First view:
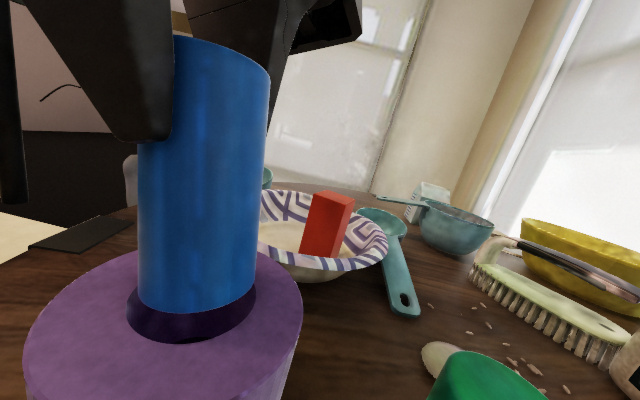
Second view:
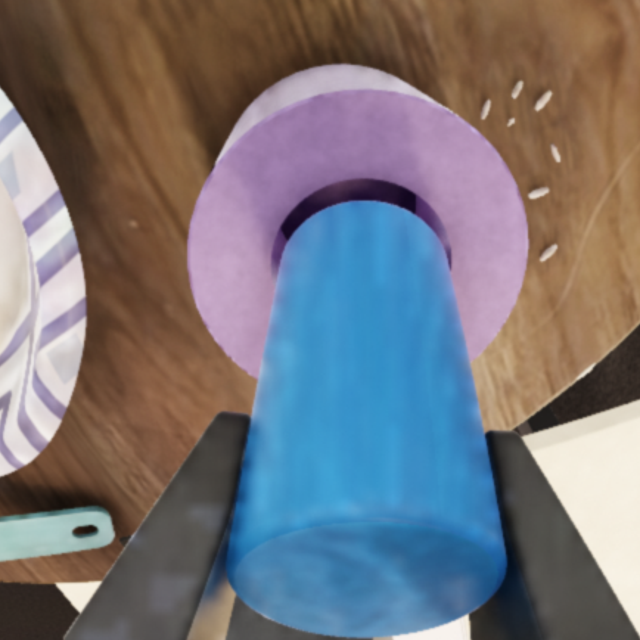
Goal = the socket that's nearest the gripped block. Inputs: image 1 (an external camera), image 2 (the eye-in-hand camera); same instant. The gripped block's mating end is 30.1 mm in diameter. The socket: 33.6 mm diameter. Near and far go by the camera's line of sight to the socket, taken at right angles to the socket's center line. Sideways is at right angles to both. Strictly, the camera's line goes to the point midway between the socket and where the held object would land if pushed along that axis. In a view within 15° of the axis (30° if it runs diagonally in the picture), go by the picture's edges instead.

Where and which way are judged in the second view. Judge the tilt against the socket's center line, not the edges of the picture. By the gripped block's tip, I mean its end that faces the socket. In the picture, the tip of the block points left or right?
right
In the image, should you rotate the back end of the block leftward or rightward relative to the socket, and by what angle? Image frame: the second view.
Rightward, 7°
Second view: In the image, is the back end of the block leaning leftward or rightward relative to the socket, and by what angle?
Leftward, 7°
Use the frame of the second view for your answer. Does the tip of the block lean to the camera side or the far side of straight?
It leans to the camera side, by 8°.
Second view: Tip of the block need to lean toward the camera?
No
